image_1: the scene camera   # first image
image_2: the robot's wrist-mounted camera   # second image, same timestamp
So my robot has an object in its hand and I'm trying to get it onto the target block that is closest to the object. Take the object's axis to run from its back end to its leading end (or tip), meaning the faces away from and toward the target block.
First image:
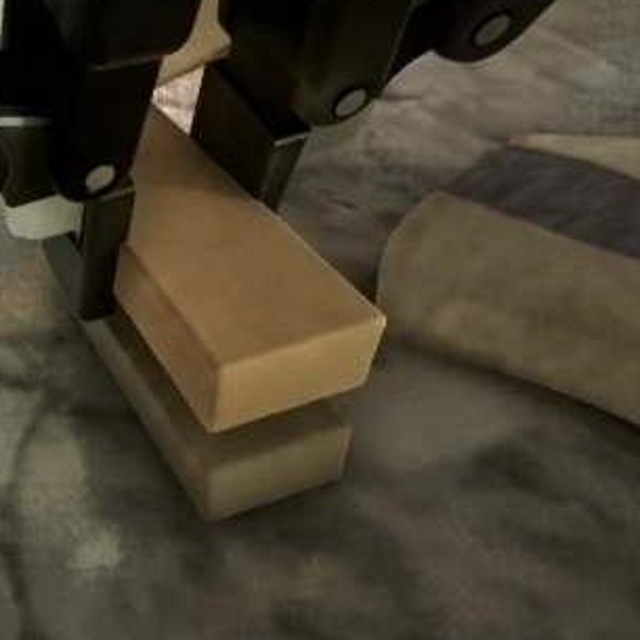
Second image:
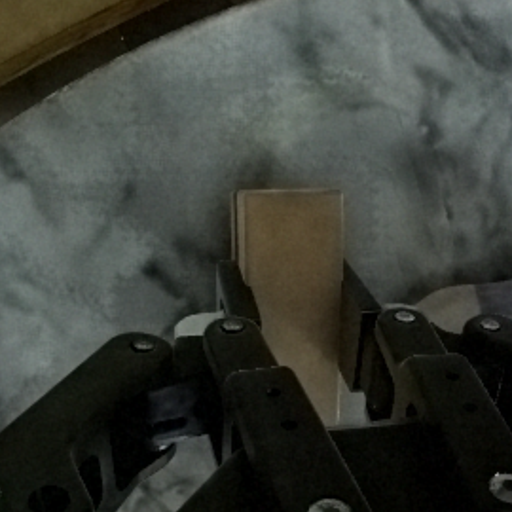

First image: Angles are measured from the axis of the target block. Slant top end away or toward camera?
away
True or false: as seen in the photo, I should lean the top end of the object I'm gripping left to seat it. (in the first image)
True
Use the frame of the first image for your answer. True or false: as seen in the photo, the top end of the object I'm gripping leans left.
False
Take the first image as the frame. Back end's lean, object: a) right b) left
a
